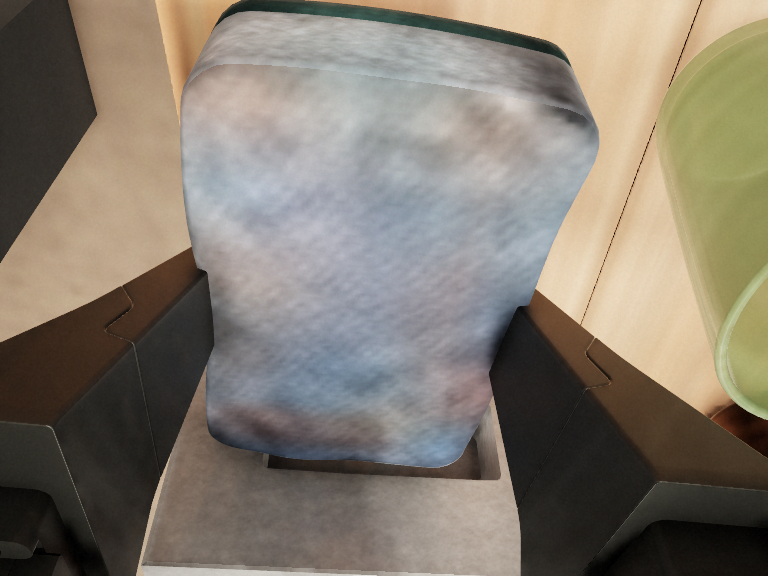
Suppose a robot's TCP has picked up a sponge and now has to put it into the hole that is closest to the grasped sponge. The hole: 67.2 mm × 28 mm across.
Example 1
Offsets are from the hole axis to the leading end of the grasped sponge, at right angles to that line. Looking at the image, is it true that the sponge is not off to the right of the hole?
Yes

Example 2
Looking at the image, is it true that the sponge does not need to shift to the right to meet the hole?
No

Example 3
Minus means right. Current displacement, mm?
13 mm

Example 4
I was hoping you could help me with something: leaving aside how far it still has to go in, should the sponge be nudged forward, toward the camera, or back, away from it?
back

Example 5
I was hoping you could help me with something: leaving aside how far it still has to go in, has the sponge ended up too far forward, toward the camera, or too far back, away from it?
forward
